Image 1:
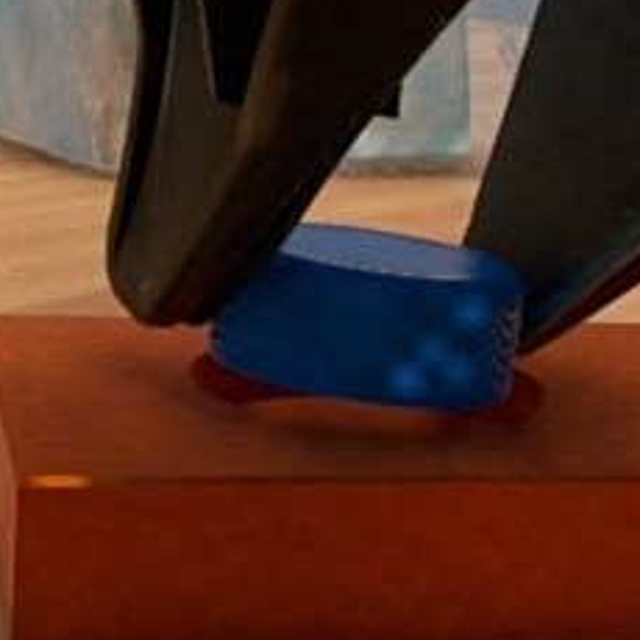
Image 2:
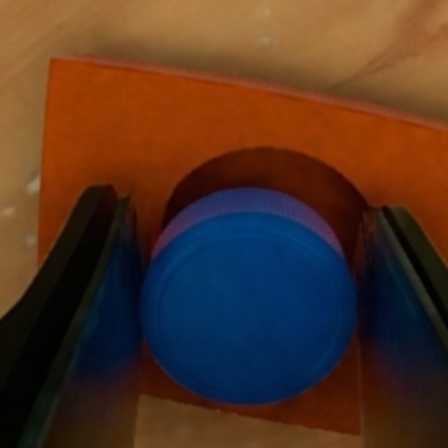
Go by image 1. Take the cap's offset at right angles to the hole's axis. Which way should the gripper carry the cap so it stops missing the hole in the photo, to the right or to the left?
It should carry it to the right.

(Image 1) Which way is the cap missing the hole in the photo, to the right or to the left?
It's missing it to the left.

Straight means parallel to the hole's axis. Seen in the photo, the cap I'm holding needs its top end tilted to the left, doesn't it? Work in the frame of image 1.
Yes

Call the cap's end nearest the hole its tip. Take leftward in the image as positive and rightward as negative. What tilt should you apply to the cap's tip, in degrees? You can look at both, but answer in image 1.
-4°

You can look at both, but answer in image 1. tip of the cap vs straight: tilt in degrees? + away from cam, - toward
-2°

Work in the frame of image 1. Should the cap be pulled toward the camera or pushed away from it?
pushed
